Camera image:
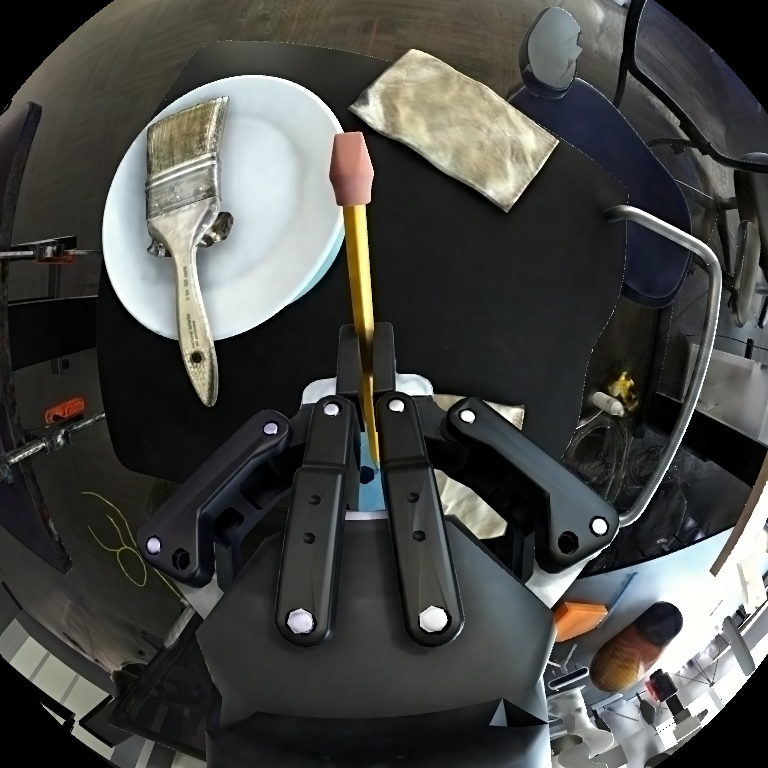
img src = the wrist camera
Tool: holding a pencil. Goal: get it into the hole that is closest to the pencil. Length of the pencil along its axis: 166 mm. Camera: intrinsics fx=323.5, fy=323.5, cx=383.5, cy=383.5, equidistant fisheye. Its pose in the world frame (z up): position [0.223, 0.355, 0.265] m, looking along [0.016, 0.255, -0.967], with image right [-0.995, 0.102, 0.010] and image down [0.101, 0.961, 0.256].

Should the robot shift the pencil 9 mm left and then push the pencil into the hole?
Not yet. Tilt the pencil's back end 7° towards the camera, pivoting on its leading end. Then make that move, and guide it straight in.

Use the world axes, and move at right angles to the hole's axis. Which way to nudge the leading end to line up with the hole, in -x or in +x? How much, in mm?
+x, 8 mm

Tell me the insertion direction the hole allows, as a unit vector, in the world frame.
[0.03, 0.83, -0.55]

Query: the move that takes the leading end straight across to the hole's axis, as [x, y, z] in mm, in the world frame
[8.3, 1.1, 2.0]

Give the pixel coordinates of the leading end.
[378, 470]

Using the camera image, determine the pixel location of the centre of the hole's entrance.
[364, 474]

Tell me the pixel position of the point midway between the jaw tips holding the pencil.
[366, 343]

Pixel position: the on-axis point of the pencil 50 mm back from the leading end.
[372, 411]

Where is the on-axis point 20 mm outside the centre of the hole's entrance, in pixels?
[360, 458]

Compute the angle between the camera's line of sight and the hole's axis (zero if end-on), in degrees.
26°

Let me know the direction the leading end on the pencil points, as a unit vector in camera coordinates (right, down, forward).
[0.04, 0.75, 0.66]

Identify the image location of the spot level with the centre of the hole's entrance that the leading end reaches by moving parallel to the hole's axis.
[378, 470]

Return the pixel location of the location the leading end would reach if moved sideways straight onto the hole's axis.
[364, 474]
